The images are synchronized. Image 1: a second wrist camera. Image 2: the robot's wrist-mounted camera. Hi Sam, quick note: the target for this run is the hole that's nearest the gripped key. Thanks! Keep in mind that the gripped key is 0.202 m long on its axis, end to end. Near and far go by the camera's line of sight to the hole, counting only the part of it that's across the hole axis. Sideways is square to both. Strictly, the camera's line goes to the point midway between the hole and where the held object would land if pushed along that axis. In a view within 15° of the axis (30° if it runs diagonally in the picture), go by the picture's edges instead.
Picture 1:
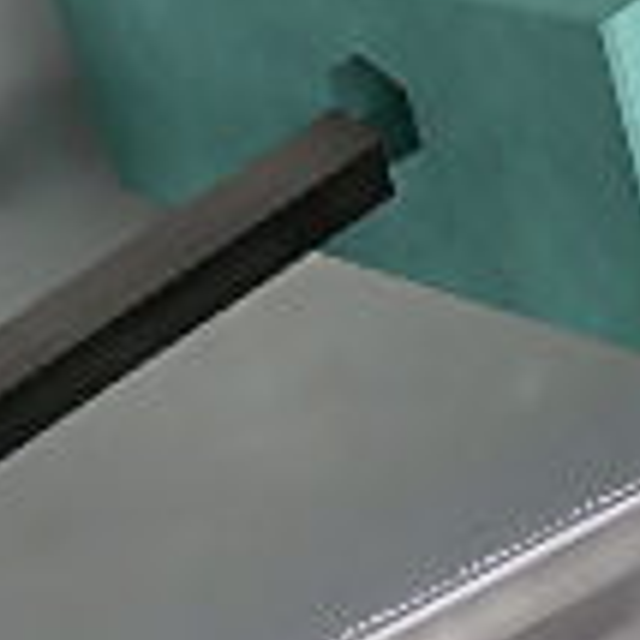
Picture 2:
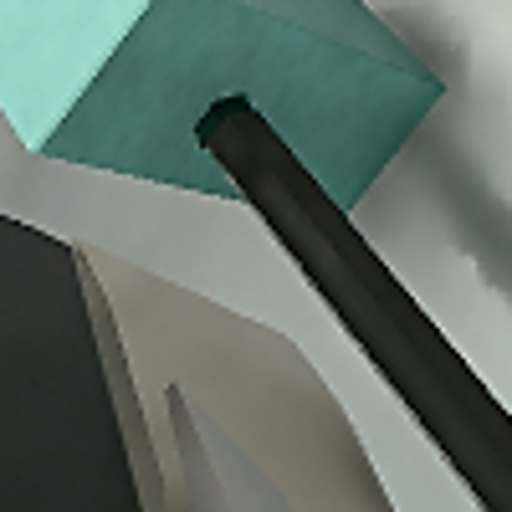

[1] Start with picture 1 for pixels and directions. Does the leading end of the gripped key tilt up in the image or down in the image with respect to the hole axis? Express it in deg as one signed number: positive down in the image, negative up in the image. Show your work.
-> Leading end at (352, 158)
20 mm back along its center line: (145, 296)
If it were straight, that would be at (143, 295)
The difference has a component of 1.9 px down in the image
At about 13.95 px/mm, that's 1.9 / 13.95 = 0.1 mm
Its rear end leans asin(0.1 / 20) = 0° that way
Final answer: 0

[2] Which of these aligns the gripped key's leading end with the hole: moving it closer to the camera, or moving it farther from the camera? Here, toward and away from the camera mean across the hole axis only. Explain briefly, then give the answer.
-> Picture 1: leading end at (352, 158), hole at (374, 109)
Picture 2: leading end at (235, 135), hole at (224, 120)
Let g be the gap along the axis, d the offset away from picture 1's camera, and s the offset downward in picture 1
s ≈ 2.1 mm
In picture 1 it looks 3.2 mm out along the axis: 0.85 g + 0.52 d = 3.2
In picture 2 it looks 0.0 mm across the axis (right is positive): 0.79 d + 0.61 s = 0.0
Solving: g = 4.8 mm, d = -1.6 mm
Final answer: Farther

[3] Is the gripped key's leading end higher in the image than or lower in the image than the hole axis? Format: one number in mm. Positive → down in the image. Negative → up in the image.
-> 2.1
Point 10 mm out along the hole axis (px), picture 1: (273, 176)
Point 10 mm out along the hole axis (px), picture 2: (264, 170)
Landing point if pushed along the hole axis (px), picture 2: (216, 112)
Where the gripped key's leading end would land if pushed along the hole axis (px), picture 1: (401, 126)

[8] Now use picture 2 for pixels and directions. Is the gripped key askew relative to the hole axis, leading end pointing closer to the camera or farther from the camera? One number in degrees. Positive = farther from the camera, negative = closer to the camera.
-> 1
